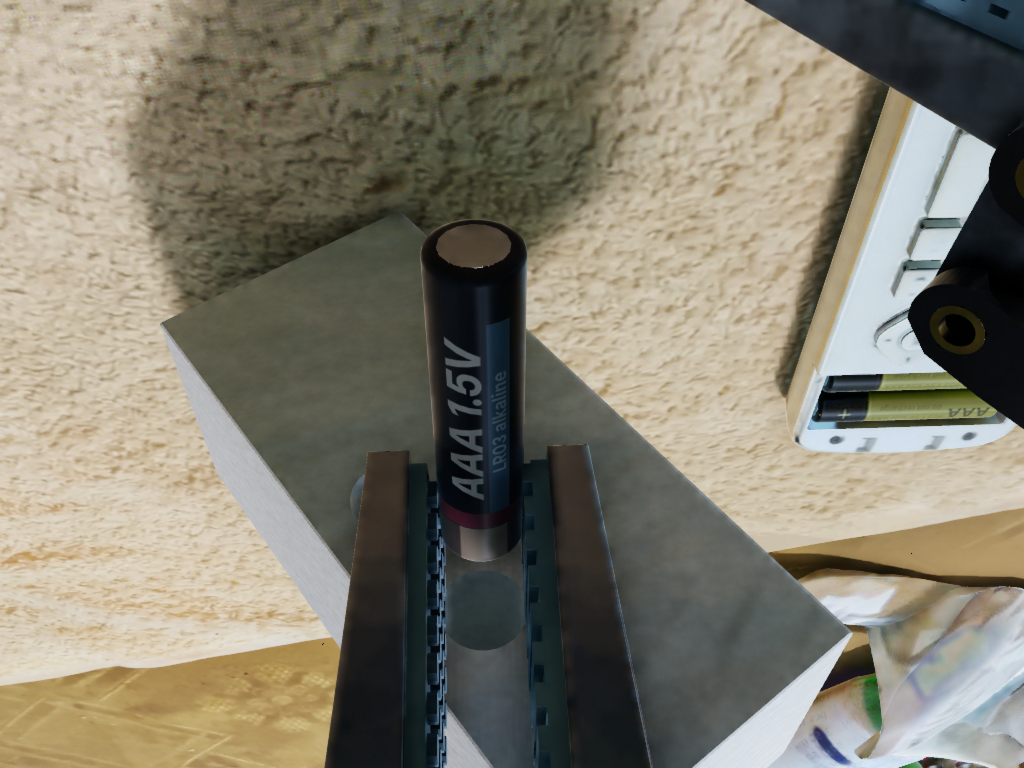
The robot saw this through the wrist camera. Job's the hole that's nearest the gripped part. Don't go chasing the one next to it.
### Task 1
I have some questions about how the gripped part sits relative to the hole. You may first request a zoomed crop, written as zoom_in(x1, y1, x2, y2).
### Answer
zoom_in(340, 280, 760, 700)
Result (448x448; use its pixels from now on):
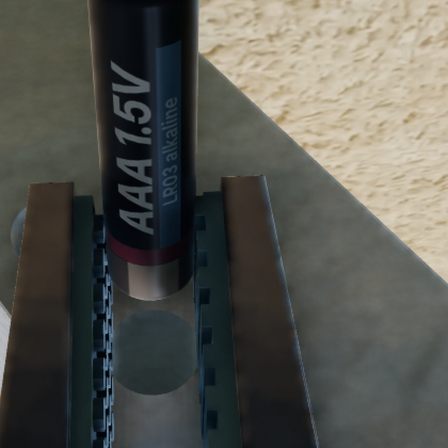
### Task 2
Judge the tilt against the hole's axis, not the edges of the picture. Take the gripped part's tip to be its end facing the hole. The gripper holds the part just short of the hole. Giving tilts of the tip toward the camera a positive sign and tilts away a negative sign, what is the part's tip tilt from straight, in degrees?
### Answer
+6°
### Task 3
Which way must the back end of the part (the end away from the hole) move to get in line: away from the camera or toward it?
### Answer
Toward it
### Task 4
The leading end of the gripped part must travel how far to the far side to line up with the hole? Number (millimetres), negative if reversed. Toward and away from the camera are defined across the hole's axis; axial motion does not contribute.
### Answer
0
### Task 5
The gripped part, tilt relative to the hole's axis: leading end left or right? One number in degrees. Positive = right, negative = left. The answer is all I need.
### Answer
0
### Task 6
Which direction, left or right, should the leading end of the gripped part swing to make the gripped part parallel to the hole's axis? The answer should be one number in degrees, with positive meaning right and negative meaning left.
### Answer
0
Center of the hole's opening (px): (153, 351)
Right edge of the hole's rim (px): (200, 349)
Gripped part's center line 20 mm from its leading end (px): (148, 154)
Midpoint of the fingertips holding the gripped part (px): (151, 259)
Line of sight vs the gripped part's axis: 38 degrees
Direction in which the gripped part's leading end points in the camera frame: [0.00, 0.73, 0.68]
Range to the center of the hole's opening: 14.3 cm
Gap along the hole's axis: 19 mm
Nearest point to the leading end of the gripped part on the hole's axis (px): (149, 273)
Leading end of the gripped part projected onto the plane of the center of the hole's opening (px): (154, 351)
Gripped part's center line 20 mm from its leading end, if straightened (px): (147, 170)
